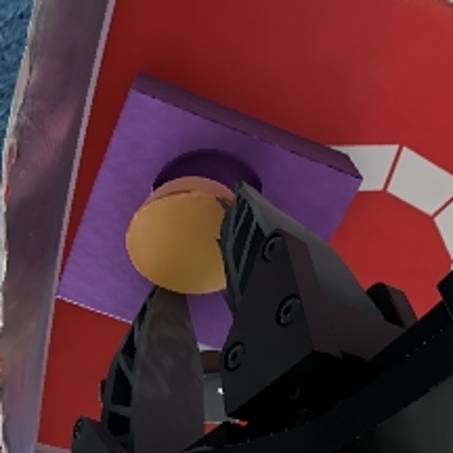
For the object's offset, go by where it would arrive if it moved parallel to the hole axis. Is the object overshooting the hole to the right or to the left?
left
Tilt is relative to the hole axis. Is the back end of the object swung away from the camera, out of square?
Yes
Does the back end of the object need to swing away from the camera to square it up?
No
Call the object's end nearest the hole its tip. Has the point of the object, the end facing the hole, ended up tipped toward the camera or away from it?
Toward the camera
